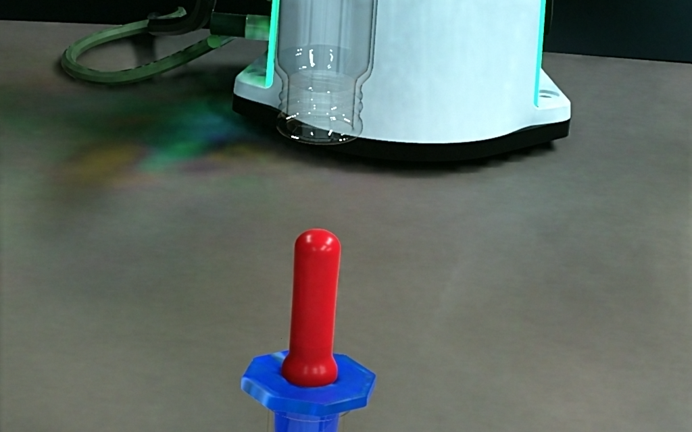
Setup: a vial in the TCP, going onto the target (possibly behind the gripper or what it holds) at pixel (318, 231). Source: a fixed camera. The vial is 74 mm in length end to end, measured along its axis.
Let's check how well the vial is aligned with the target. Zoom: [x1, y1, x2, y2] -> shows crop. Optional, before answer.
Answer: [200, 0, 490, 290]
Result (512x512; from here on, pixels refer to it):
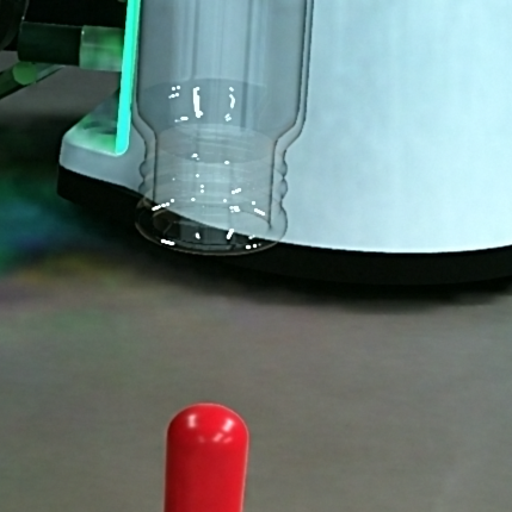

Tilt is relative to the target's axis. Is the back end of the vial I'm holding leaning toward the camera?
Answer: Yes.

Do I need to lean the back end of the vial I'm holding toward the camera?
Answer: No.

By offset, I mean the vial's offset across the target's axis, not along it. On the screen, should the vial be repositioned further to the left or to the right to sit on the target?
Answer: It should be repositioned further to the right.

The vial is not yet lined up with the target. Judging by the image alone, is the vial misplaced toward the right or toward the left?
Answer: Toward the left

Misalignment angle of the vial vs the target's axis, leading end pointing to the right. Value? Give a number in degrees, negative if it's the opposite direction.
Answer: 0

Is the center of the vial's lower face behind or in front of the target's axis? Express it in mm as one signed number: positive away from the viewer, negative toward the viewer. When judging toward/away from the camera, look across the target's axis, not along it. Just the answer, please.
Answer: +3

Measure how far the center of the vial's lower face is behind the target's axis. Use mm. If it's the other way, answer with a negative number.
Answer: +3
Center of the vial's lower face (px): (210, 229)
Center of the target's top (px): (209, 407)
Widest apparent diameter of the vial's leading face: 152 px
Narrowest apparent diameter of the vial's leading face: 54 px
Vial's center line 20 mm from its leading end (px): (217, 105)
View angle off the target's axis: 70°
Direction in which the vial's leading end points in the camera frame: [-0.06, 0.92, 0.39]
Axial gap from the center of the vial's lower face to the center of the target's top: 28 mm
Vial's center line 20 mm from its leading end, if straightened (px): (218, 103)
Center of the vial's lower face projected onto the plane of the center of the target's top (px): (199, 400)
